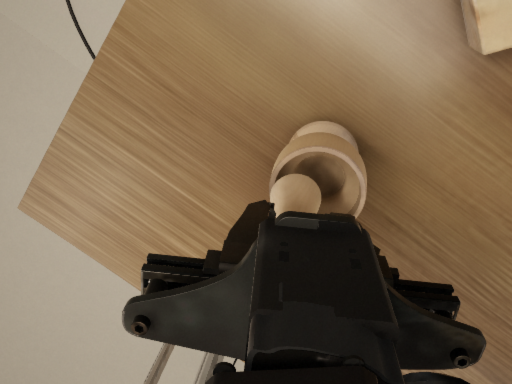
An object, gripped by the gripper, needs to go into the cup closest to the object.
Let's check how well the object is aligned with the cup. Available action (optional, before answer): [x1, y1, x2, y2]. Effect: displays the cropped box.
[160, 110, 360, 310]
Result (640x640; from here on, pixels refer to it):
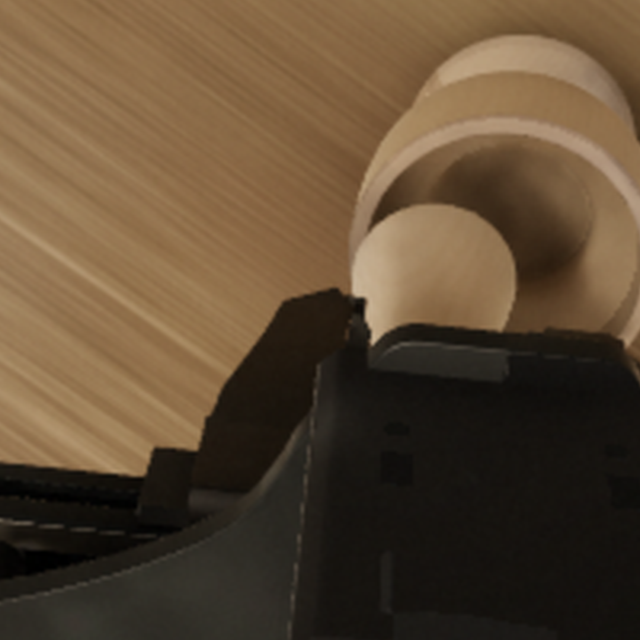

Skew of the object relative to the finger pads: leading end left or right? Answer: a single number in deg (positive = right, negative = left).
1

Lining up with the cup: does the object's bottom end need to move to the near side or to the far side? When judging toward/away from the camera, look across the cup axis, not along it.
near side

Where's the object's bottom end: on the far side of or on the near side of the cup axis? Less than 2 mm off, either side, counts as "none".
far side
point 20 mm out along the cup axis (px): (494, 320)
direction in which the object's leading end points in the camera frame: [0.07, -0.35, 0.93]
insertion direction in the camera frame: [0.17, -0.39, 0.90]
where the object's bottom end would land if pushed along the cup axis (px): (435, 271)
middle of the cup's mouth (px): (501, 264)

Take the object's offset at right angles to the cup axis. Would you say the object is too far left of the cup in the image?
Yes

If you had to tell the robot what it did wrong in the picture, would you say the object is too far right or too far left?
I'd say it's too far left.
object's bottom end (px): (433, 280)
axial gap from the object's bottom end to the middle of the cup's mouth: 3.6 mm
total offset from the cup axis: 10.2 mm
